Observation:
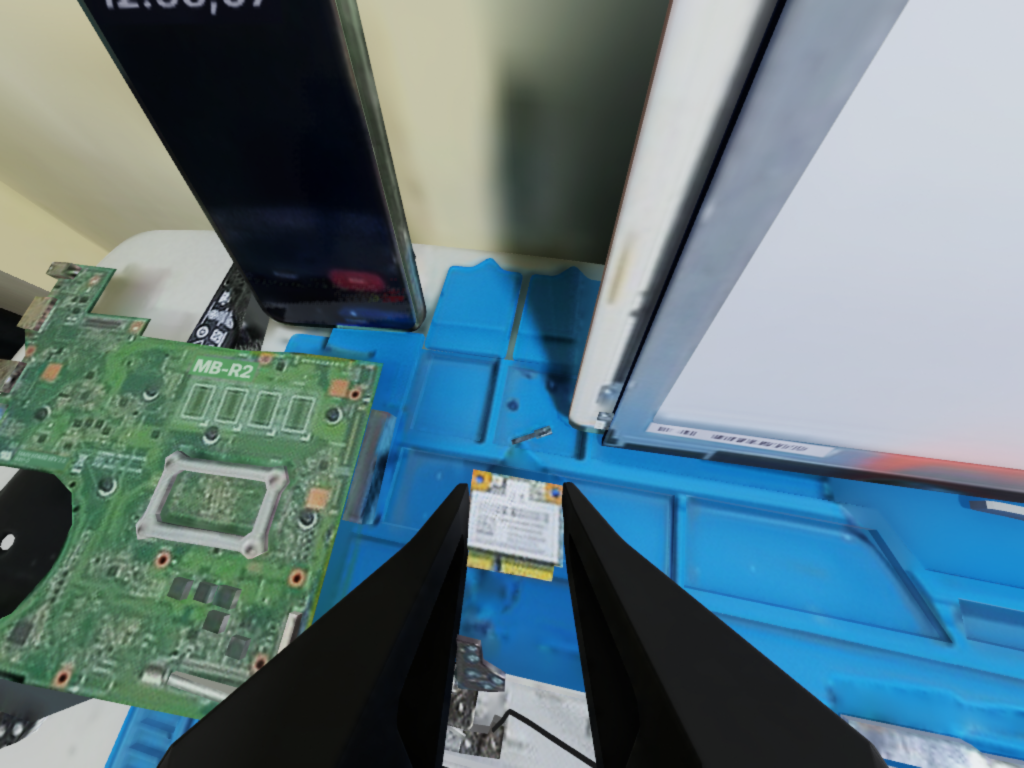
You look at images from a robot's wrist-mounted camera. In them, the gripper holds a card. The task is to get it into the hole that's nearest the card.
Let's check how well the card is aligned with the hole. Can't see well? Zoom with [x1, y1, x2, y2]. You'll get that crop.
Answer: [210, 110, 830, 730]
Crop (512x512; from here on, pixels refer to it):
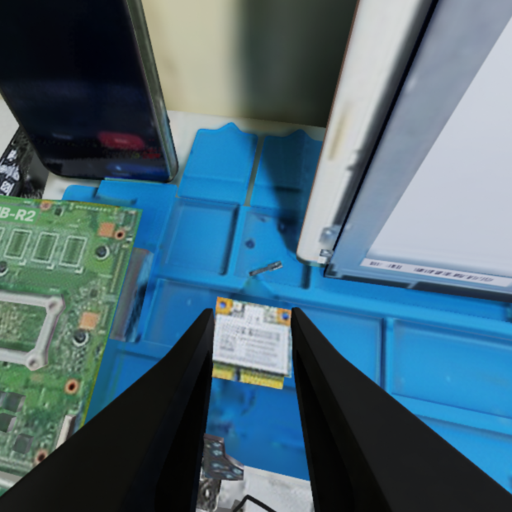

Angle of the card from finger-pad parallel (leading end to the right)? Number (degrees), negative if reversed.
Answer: 0

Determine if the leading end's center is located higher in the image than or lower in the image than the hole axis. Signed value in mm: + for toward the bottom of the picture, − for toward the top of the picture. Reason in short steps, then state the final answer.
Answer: Leading end at [250, 341], hole at [259, 329]
Gap along the axis ≈ 20.0 mm
Pushed straight in, it lands at [254, 339]
Its miss has a component of 9.4 px toward the bottom of the picture
Scale that way ≈ 2.33 px/mm
Offset = 9.4 / 2.33 = 4.0 mm
=> 4.0

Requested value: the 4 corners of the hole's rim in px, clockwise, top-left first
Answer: [158, 277], [383, 317], [382, 392], [140, 341]

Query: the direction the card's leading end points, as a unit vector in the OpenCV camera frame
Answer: [0.02, 0.55, 0.83]

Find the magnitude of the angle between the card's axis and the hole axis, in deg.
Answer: 14
